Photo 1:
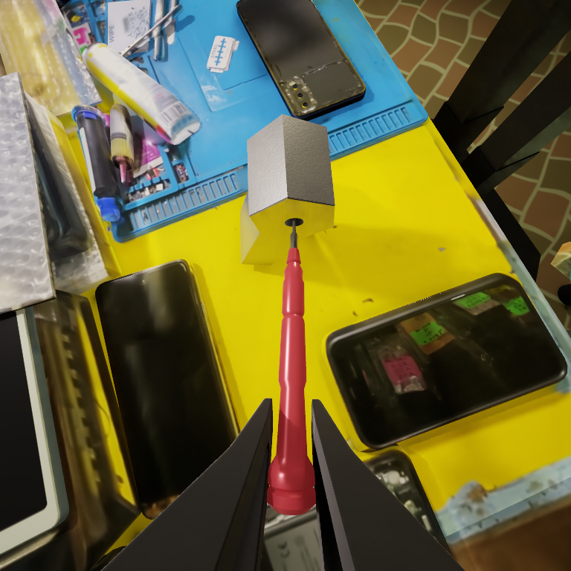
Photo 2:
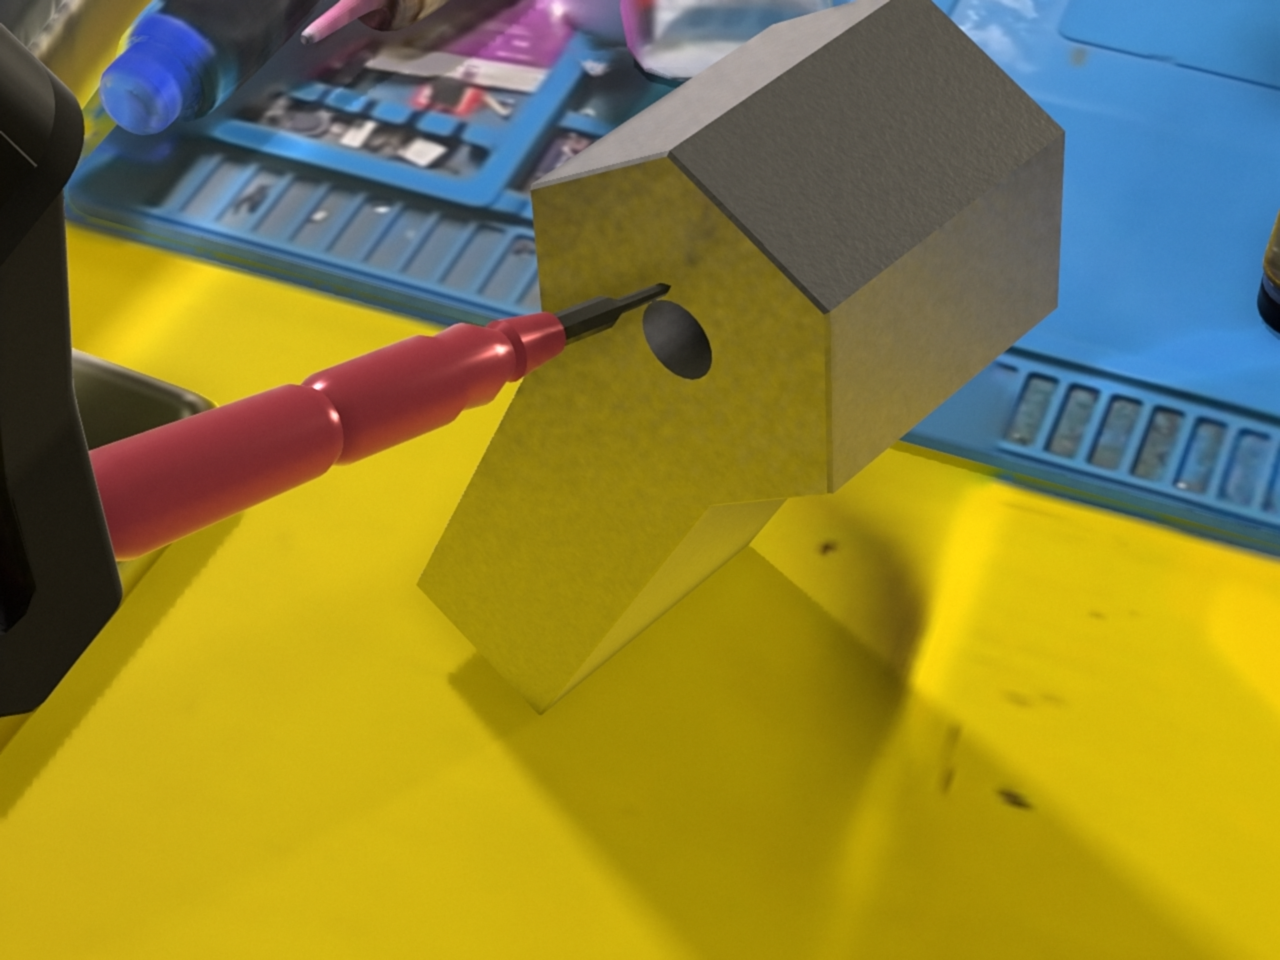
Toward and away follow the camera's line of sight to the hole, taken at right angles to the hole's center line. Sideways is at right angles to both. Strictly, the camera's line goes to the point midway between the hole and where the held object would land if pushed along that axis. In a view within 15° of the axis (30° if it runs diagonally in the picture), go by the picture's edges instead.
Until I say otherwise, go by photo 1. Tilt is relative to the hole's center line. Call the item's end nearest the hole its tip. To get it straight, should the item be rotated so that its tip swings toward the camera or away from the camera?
Toward the camera

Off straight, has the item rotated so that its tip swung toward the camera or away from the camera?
Away from the camera

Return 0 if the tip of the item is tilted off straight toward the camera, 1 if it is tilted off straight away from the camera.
1

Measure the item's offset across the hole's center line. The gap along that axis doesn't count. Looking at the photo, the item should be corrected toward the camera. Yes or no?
No

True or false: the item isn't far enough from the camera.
True

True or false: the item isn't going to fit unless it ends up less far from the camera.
False

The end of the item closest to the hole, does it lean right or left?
It leans right.
